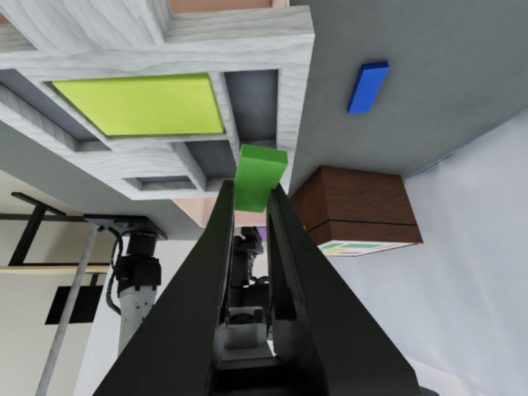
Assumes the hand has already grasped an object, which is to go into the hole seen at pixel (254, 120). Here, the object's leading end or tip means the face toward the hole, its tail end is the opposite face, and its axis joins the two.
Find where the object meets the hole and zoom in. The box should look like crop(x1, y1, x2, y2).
crop(100, 10, 350, 260)
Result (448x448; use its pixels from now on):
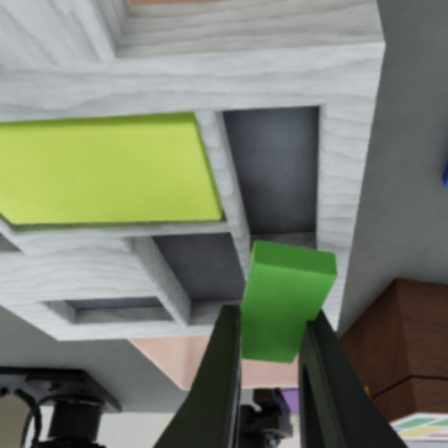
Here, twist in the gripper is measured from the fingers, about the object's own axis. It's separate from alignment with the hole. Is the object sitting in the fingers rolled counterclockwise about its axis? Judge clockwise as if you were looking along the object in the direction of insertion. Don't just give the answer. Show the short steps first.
Across its leading end, its midline runs from (242, 297) to (310, 306)
Square in the fingers, that would run from (242, 299) to (311, 303)
So it's rolled about 7° clockwise
So: No
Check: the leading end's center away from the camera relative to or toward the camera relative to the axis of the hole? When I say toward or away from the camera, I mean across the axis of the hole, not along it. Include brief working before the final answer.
Leading end at (277, 301), hole at (277, 198)
Gap along the axis ≈ 20.2 mm
Pushed straight in, it lands at (277, 242)
Its miss has a component of 44.1 px away from the camera
Scale that way ≈ 2.52 px/mm
Offset = 44.1 / 2.52 = 17.5 mm
So: Away
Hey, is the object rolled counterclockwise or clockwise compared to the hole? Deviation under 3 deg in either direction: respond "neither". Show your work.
Across its leading end, its midline runs from (242, 297) to (310, 306)
Matched to the hole, that would run from (242, 303) to (311, 300)
So it's rolled about 16° clockwise
So: Clockwise
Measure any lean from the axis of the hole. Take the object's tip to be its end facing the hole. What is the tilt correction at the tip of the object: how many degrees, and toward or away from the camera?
8° toward the camera
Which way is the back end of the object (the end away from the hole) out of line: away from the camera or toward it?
Toward it
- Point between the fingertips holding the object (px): (271, 318)
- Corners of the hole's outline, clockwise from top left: (212, 111), (324, 106), (318, 252), (248, 255)
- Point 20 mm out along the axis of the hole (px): (277, 263)
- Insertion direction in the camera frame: [-0.02, -0.92, 0.40]
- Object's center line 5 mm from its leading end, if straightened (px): (277, 318)
